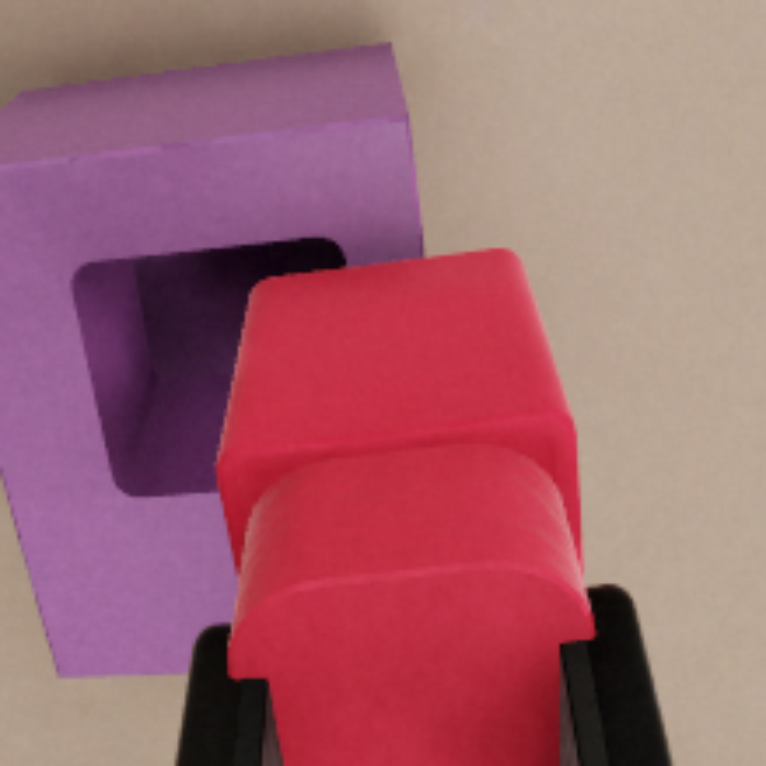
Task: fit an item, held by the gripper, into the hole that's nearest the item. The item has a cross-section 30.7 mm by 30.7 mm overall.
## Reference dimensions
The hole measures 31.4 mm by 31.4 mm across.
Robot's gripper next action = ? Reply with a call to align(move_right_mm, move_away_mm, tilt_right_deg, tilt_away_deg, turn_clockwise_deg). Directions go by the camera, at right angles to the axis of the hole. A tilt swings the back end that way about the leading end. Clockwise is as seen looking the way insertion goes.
align(-20.2, 0.7, 1, 0, 1)

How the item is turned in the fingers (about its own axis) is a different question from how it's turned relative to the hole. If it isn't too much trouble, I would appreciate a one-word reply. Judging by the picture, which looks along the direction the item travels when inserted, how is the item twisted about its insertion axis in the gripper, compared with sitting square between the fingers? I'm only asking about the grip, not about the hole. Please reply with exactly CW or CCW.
CCW

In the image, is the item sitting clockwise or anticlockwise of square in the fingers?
anticlockwise

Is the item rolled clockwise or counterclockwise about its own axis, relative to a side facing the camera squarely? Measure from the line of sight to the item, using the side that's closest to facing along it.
Counterclockwise

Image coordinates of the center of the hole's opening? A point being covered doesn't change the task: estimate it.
(223, 375)

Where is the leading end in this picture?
(399, 385)

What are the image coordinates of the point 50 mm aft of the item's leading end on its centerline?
(415, 668)

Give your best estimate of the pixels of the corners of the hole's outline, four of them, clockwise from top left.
(66, 264), (342, 233), (373, 477), (117, 499)

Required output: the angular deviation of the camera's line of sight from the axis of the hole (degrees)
27 degrees

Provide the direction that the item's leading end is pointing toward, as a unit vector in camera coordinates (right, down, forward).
[0.08, -0.23, 0.97]

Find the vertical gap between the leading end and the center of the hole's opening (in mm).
2 mm

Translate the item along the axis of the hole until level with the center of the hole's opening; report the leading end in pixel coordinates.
(399, 378)

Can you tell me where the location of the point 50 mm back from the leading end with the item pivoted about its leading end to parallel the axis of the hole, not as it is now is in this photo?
(425, 670)

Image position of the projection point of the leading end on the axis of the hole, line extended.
(222, 382)

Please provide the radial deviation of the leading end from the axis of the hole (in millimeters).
20 mm
